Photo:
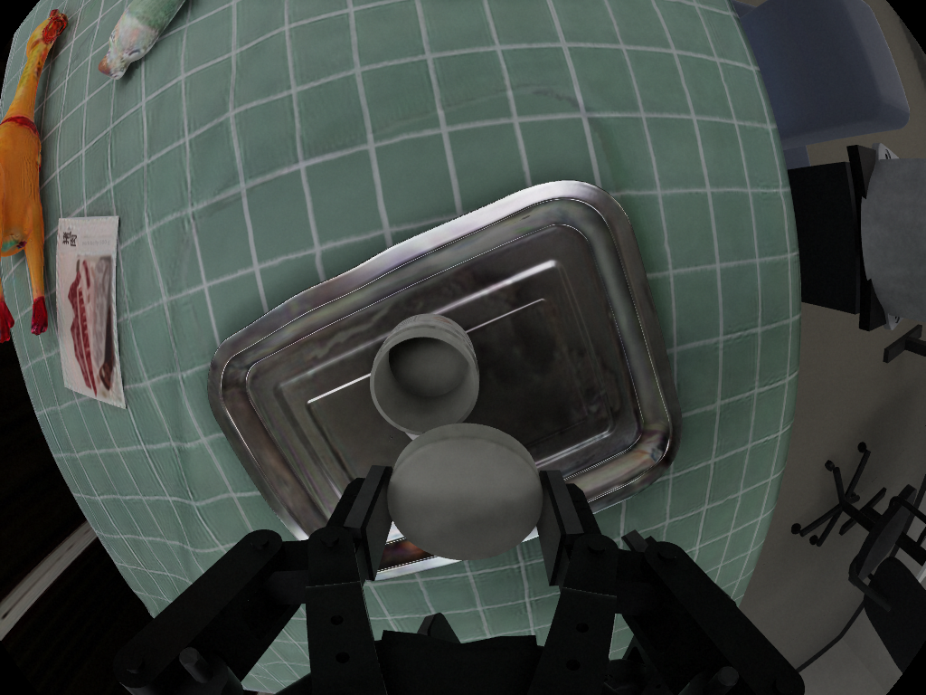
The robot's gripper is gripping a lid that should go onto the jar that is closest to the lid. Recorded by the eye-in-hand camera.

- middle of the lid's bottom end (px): (465, 488)
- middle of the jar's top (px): (423, 386)
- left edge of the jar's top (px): (369, 385)
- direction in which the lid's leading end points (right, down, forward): [0.03, -0.24, 0.97]
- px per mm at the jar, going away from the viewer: 2.3
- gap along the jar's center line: 35 mm
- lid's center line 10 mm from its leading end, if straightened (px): (466, 505)
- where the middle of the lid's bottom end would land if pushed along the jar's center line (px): (461, 443)
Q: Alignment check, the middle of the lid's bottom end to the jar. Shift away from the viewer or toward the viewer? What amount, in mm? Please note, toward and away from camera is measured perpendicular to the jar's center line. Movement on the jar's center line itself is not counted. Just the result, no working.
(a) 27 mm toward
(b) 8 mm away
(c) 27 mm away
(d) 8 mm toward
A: a
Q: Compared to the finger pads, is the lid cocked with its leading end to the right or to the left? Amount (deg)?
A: 0°
